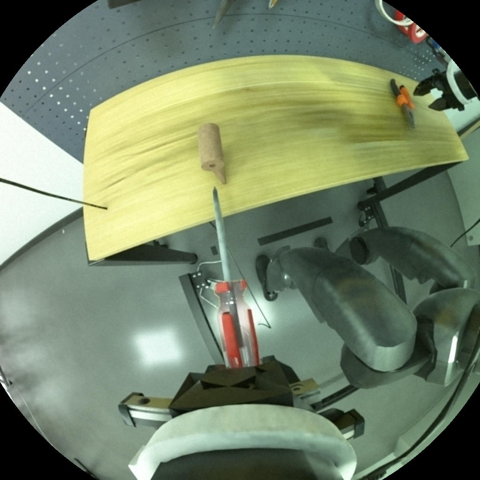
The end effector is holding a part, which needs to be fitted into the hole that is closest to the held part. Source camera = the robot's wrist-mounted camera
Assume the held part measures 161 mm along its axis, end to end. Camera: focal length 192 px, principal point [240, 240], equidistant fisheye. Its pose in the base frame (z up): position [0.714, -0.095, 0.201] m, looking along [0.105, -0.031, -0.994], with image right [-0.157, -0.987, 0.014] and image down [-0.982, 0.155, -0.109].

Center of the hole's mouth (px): [212, 165]
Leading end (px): [214, 186]
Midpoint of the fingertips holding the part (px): [244, 364]
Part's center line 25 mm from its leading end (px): [218, 212]
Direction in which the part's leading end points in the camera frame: [-0.17, -0.95, 0.27]
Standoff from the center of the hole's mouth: 21 mm
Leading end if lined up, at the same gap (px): [215, 186]
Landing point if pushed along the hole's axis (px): [212, 165]
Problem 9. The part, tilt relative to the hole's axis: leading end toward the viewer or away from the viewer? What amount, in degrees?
10° away
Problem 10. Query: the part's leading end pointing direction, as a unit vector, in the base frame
[0.99, 0.01, -0.17]
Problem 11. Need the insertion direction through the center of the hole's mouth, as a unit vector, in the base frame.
[1.00, 0.00, 0.00]
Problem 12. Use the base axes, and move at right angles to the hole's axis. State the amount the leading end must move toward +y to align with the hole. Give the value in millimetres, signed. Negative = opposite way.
-1
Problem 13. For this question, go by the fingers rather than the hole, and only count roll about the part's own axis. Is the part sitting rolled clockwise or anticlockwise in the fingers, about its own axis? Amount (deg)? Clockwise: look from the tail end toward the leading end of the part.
Hard to tell from this view: probably between 46° clockwise and 33° anticlockwise. A closer look or another angle would help.
